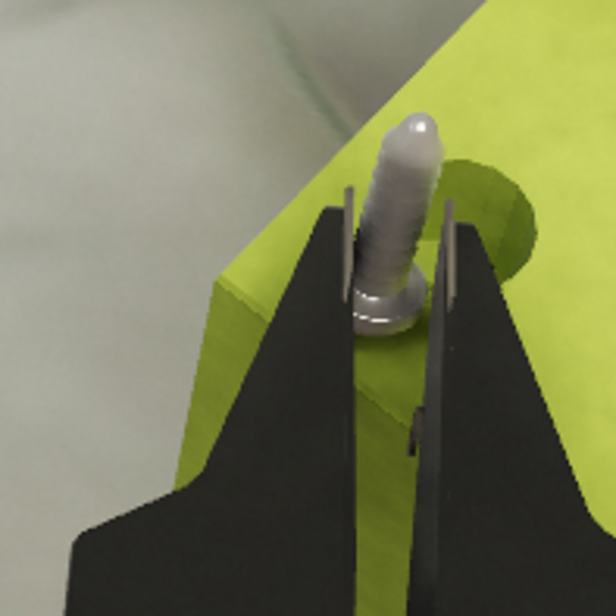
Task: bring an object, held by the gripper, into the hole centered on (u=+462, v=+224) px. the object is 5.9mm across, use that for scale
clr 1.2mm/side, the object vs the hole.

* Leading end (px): (366, 306)
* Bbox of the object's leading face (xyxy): [312, 265, 421, 347]
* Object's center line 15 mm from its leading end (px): (423, 115)
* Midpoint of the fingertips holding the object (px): (387, 195)
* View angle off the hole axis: 31°
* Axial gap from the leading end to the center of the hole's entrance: 0.002 m
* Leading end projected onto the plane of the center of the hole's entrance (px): (362, 321)
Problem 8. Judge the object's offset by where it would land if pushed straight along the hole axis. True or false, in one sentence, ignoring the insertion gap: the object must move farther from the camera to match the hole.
True, it must move farther from the camera.
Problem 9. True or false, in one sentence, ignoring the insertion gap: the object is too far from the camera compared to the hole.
False, it is not too far from the camera.
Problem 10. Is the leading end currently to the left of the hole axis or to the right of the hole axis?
Left
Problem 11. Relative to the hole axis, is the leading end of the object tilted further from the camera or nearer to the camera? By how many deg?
Nearer, 13°
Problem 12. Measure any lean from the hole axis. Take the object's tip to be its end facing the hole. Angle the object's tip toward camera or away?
away
